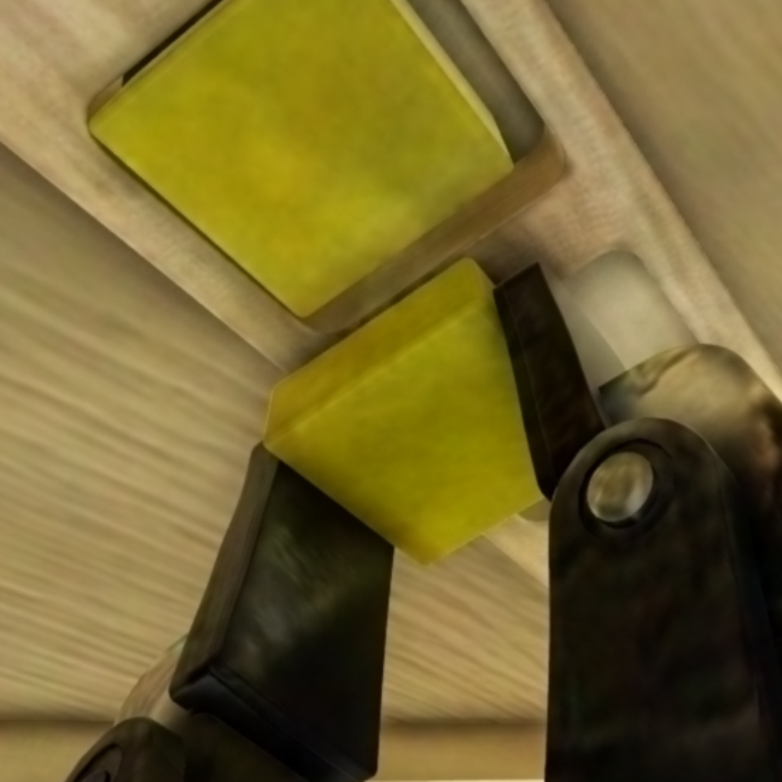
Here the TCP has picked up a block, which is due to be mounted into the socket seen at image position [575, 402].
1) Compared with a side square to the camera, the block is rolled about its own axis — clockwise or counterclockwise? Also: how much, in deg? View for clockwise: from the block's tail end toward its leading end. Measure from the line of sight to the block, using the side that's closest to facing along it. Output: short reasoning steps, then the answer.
Across its leading end, its midline runs from (349, 452) to (537, 332)
Square to the camera, that would run from (322, 411) to (554, 377)
So it's rolled about 31° counterclockwise
=> counterclockwise, 31°

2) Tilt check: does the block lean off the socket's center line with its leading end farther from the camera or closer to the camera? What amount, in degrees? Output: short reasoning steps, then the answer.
Leading end at (440, 394)
10 mm back along its center line: (447, 448)
If it were straight, that would be at (447, 448)
The difference has a component of 0.4 px closer to the camera
At about 5.92 px/mm, that's 0.4 / 5.92 = 0.1 mm
Its tail end leans asin(0.1 / 10) = 1° that way, so its leading end points farther from the camera
=> farther, 1°

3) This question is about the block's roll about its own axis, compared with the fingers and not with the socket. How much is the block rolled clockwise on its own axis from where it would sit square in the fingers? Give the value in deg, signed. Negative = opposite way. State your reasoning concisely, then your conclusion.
Across its leading end, its midline runs from (349, 452) to (537, 332)
Square in the fingers, that would run from (349, 452) to (537, 332)
So it's rolled about 0°
=> 0

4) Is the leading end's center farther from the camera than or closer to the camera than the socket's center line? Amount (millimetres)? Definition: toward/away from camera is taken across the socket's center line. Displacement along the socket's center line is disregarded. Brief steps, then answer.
Leading end at (440, 394), socket at (575, 402)
Gap along the axis ≈ 2.9 mm
Pushed straight in, it lands at (438, 380)
Its miss has a component of 54.9 px closer to the camera
Scale that way ≈ 5.3 px/mm
Offset = 54.9 / 5.3 = 10.4 mm
=> closer, 10.4 mm
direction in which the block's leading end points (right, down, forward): [-0.14, -0.50, 0.85]
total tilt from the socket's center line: 1°
